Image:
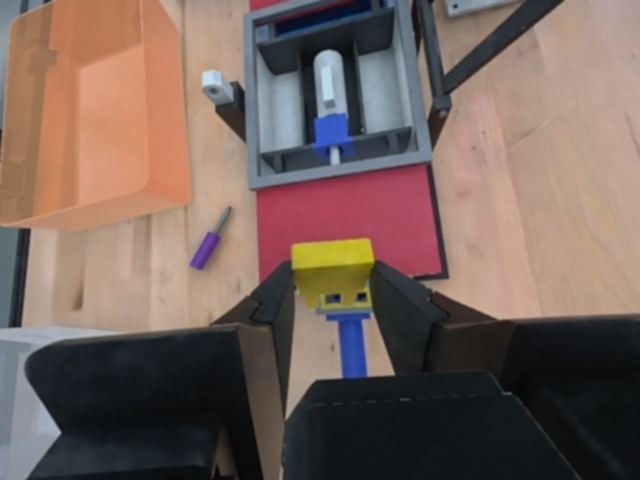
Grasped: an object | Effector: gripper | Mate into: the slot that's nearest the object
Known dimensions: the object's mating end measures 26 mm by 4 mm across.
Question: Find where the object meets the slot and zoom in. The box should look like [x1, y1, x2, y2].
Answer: [230, 180, 450, 400]
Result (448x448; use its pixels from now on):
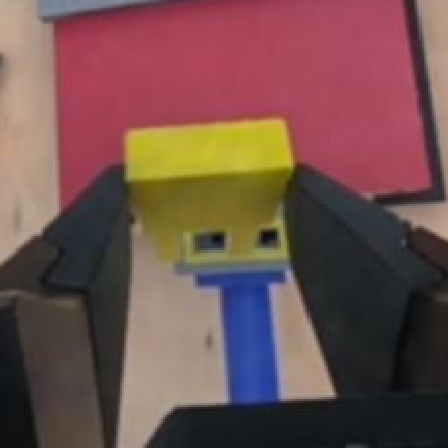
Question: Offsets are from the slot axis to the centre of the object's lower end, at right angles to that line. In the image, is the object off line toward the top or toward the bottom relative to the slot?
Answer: Toward the bottom
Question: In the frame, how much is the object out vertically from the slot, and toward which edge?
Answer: 2.4 mm, toward the bottom edge
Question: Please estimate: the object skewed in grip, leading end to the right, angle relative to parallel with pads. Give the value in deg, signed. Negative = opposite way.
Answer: +1
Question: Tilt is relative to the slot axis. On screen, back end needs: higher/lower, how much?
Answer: Lower, 23°
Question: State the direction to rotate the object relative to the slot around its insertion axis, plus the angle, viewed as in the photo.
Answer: clockwise, 3°
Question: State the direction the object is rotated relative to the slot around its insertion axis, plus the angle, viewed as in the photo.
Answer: counterclockwise, 3°
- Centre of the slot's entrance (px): [235, 241]
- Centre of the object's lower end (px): [203, 255]
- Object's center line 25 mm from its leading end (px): [204, 221]
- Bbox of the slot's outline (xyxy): [191, 227, 280, 254]
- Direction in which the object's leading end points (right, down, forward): [0.02, 0.53, 0.85]
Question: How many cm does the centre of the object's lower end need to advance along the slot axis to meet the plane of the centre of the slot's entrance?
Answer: Hard to tell from nearly end-on: about 2.50 to 4.40 cm. A look from the side would help.
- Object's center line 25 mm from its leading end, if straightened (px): [184, 264]
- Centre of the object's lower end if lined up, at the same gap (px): [223, 247]
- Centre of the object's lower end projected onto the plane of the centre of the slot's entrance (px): [218, 248]
